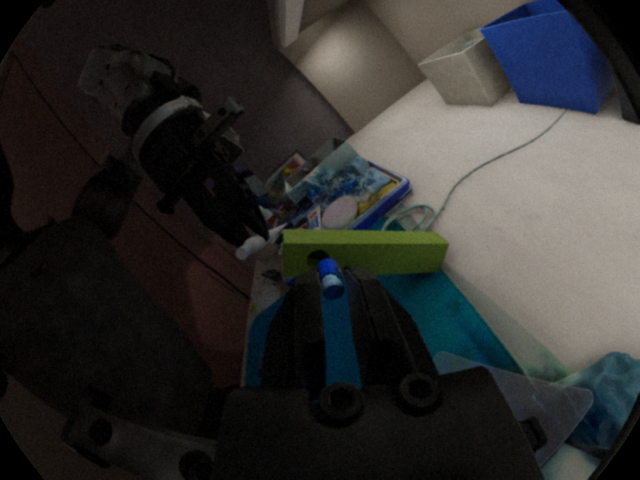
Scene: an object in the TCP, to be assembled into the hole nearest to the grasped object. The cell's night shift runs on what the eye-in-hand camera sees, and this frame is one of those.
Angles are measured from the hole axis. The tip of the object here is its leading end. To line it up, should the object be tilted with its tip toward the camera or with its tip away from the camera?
Tilt it 3° with its tip toward the camera.
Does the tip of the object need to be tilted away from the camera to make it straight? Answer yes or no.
no
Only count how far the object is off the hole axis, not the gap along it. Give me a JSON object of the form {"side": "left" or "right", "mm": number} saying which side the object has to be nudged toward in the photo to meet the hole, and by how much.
{"side": "left", "mm": 3.4}
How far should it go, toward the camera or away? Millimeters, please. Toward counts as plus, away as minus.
-6.3 mm
